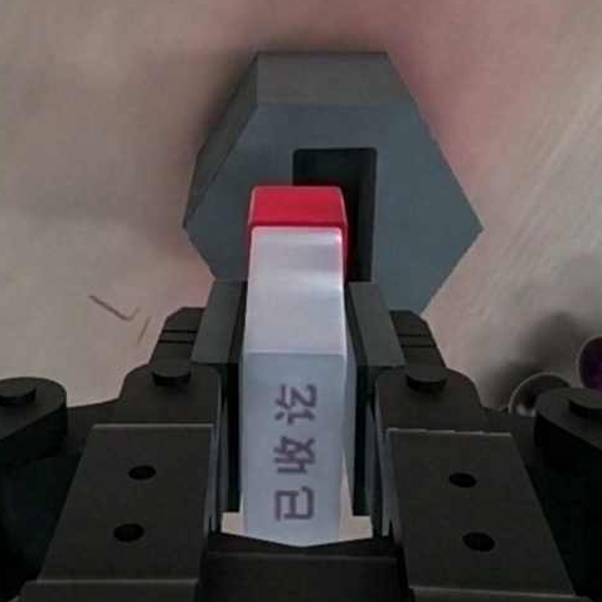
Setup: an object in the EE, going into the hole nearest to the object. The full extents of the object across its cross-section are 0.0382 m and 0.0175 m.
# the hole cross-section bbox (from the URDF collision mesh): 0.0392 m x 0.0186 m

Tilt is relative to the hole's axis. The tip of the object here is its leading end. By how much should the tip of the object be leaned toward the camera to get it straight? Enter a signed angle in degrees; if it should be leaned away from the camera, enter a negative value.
4°
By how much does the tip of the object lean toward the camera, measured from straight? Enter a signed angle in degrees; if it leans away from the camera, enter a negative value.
-4°
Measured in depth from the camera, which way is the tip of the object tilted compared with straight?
Away from the camera
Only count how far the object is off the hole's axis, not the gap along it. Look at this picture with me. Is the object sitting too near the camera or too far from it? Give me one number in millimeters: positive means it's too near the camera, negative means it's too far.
+1.4 mm
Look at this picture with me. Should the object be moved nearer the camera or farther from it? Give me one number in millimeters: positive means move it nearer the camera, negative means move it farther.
-1.4 mm
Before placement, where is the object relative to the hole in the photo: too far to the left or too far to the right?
It's too far to the left.
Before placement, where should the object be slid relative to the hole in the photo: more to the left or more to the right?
It should be slid more to the right.
